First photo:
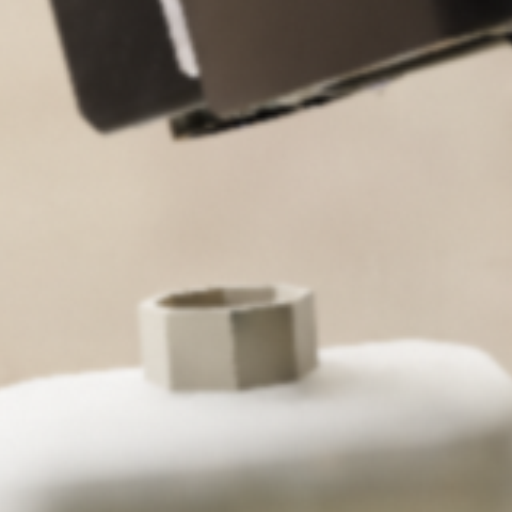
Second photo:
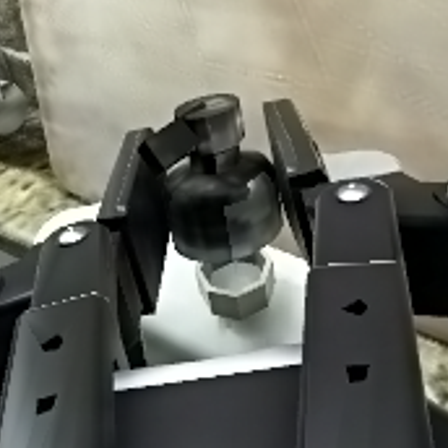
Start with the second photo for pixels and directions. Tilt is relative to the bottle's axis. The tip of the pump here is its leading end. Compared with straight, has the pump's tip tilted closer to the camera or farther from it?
Closer to the camera.

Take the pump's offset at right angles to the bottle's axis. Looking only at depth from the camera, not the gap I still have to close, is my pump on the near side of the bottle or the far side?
It's on the near side.

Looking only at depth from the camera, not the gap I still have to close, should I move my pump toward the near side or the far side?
Toward the far side.

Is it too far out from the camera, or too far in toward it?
Too far in toward the camera, 9 mm.
